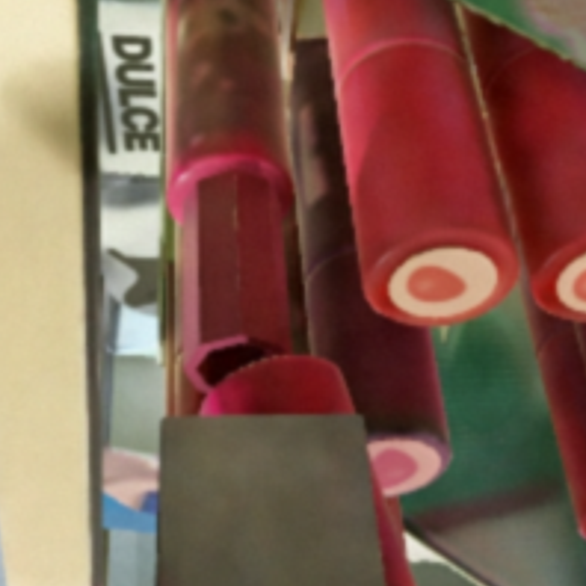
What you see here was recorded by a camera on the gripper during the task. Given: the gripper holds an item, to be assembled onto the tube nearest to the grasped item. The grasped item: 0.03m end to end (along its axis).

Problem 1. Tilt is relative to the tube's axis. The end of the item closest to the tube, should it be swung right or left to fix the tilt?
It should be swung right.

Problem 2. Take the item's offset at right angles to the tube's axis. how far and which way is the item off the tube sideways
3.6 mm right

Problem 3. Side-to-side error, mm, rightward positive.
3.6 mm

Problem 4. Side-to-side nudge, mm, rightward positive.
-3.6 mm
